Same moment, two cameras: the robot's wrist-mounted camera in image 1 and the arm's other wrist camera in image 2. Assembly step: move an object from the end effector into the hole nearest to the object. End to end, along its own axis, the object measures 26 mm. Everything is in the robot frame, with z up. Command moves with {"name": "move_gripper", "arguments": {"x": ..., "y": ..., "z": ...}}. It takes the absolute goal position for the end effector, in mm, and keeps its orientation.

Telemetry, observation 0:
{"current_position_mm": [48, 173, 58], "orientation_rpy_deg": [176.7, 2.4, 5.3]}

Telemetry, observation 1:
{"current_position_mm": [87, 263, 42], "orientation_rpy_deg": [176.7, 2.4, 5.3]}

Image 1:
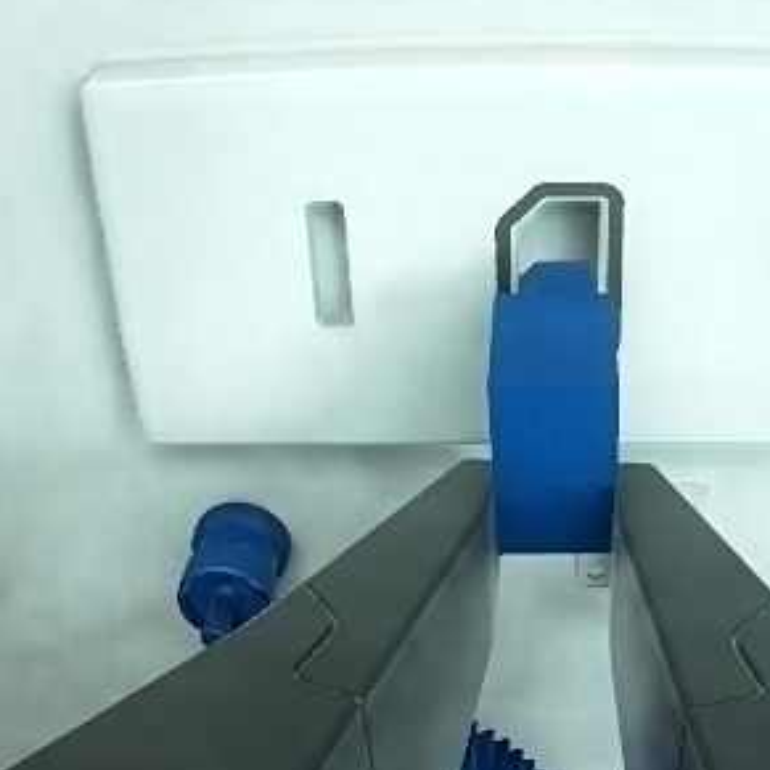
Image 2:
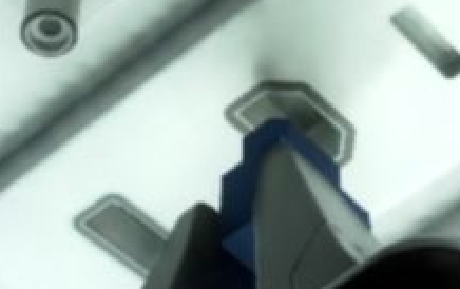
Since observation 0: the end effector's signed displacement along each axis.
[39, 90, -16]
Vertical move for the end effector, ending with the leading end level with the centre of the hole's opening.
{"name": "move_gripper", "arguments": {"x": 87, "y": 263, "z": 33}}
